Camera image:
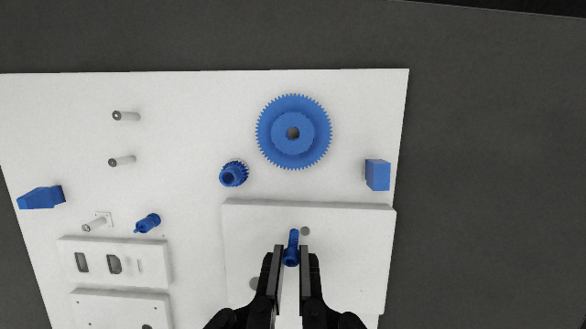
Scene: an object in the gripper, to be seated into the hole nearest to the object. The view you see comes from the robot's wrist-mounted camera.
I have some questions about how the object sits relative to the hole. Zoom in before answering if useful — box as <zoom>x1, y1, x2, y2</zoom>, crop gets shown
<zoom>220, 180, 320, 280</zoom>
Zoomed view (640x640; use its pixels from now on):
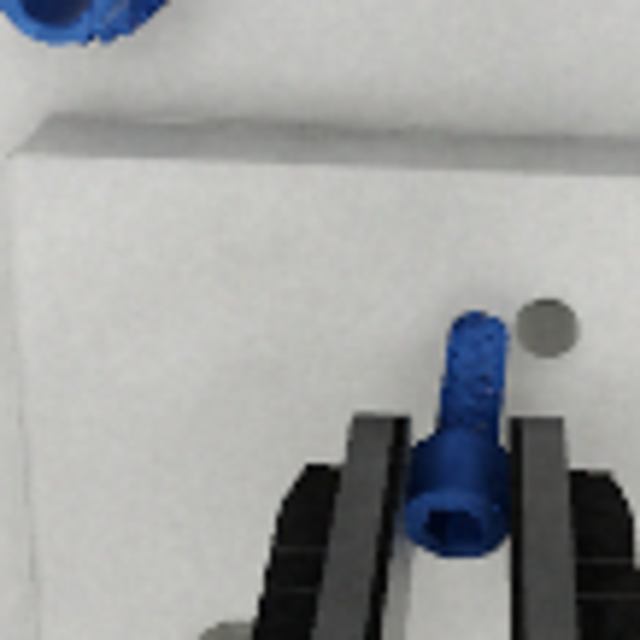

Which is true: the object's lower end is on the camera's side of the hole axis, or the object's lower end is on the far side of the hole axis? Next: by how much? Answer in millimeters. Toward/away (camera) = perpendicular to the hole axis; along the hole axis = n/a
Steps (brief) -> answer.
Leading end at (479, 330), hole at (546, 328)
Gap along the axis ≈ 2.1 mm
Pushed straight in, it lands at (480, 321)
Its miss has a component of 1.6 px towards the camera
Scale that way ≈ 6.64 px/mm
Offset = 1.6 / 6.64 = 0.2 mm
So: 0.2 mm to the camera's side

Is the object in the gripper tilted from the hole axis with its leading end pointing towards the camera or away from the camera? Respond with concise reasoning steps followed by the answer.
Leading end at (479, 330)
20 mm back along its center line: (464, 461)
If it were straight, that would be at (469, 423)
The difference has a component of 43.1 px away from the camera
At about 7.42 px/mm, that's 43.1 / 7.42 = 5.8 mm
Its back end leans asin(5.8 / 20) = 17° that way, so its leading end points towards the camera
So: towards
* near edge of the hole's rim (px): (548, 298)
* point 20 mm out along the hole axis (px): (545, 420)
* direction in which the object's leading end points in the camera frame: [0.10, -0.47, 0.87]
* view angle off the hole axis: 31°
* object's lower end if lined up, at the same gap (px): (546, 337)
